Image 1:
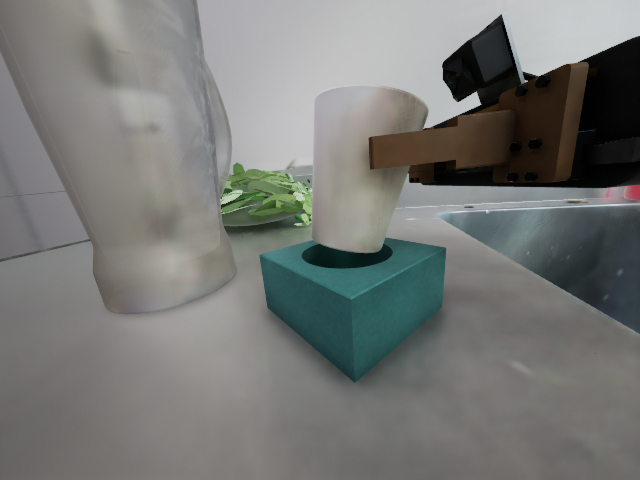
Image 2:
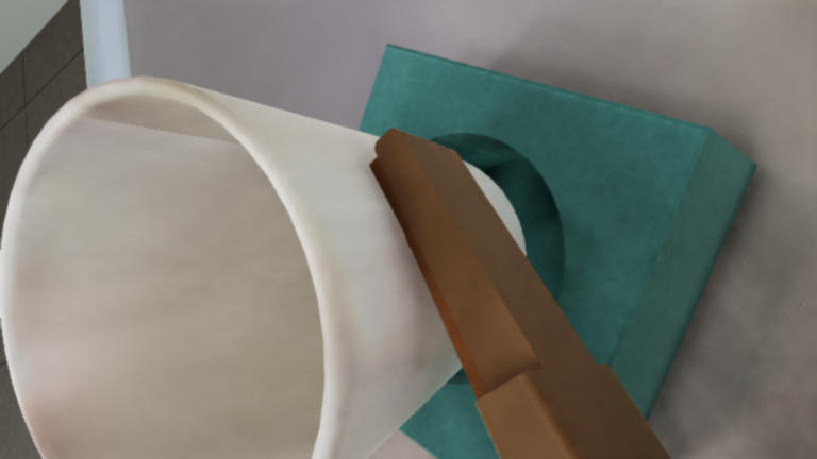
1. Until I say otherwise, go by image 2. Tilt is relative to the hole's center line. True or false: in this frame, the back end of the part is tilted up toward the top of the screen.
False
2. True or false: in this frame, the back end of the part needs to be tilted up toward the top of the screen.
True
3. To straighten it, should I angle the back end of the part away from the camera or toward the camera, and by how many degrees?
Away from the camera, 8.3 degrees
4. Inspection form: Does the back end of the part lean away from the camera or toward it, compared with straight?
The back end leans 8.3° toward the camera.
